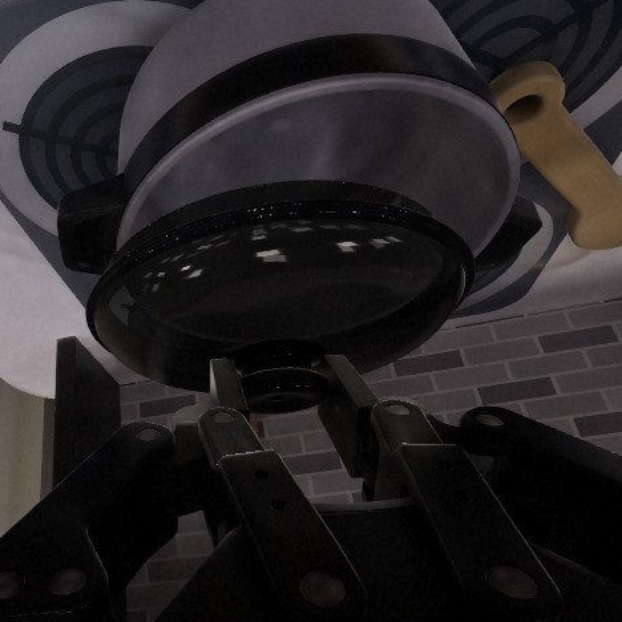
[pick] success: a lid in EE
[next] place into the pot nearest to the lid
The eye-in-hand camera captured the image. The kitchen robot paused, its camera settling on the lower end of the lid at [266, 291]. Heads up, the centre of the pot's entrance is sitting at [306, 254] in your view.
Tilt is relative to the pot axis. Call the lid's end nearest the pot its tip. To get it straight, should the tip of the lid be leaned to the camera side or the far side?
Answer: Lean it 4° to the far side.
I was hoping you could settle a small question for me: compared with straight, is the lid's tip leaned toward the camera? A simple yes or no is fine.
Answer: Yes
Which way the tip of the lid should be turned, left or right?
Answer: It should be turned to the left.
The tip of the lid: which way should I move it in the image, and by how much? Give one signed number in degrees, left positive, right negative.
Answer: 4°
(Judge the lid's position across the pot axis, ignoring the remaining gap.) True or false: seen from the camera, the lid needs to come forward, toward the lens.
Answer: True
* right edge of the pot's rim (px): [504, 206]
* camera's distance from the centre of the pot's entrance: 18.2 cm
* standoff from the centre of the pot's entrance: 8.0 mm
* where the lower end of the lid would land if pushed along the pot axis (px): [263, 271]
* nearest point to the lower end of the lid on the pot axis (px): [310, 274]
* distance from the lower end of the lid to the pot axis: 15.3 mm
